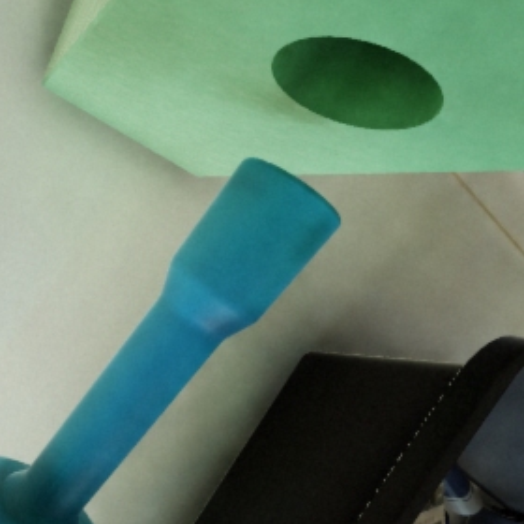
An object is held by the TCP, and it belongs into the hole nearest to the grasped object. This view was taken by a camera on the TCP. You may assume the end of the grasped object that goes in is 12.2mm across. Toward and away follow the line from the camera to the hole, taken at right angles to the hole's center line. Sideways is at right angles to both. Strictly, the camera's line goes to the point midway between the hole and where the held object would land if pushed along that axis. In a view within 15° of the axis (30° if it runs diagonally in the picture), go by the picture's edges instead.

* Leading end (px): (293, 189)
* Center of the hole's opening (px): (350, 88)
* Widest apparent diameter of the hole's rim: 177 px
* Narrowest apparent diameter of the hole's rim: 85 px
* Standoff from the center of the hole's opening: 8.5 mm
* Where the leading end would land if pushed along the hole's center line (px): (338, 107)
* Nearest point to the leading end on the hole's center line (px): (300, 178)
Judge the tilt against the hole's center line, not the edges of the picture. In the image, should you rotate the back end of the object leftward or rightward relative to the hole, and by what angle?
Rightward, 11°
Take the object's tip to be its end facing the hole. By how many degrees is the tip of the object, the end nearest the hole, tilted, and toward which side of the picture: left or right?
11° to the right
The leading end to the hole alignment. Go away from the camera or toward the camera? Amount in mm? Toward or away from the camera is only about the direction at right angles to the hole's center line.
Toward, 4.3 mm
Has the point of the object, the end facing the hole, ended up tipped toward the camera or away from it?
Toward the camera
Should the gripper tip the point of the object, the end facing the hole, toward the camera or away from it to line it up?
Away from it
